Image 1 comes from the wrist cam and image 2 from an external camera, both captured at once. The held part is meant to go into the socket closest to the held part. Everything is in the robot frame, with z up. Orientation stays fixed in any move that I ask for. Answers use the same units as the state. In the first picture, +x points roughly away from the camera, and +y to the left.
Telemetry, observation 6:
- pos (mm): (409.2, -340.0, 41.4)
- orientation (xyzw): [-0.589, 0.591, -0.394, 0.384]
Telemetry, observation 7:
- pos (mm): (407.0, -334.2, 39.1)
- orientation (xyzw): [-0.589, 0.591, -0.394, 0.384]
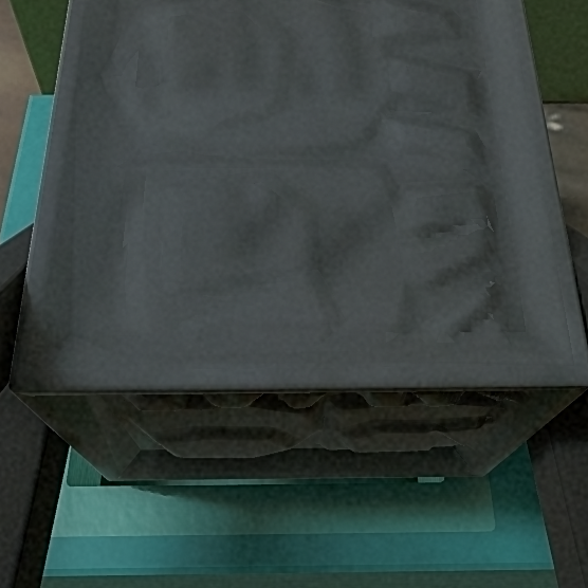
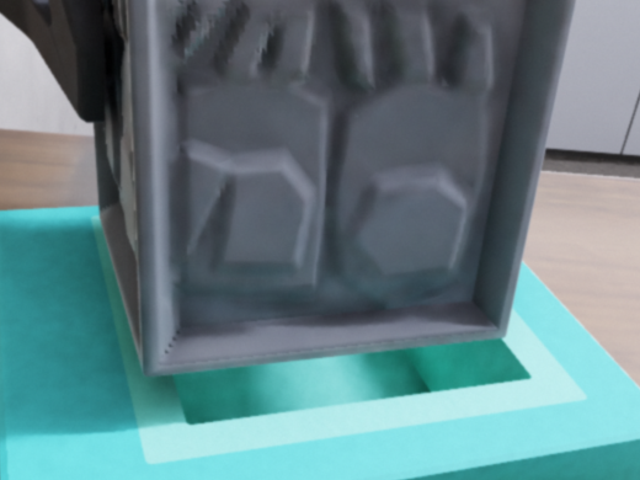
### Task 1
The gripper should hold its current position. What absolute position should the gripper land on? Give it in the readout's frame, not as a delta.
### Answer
(407.0, -334.2, 39.1)
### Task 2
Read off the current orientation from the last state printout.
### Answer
[-0.589, 0.591, -0.394, 0.384]
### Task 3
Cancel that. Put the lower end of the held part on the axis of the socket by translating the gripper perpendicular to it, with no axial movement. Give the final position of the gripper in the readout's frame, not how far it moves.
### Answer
(407.5, -328.4, 39.1)
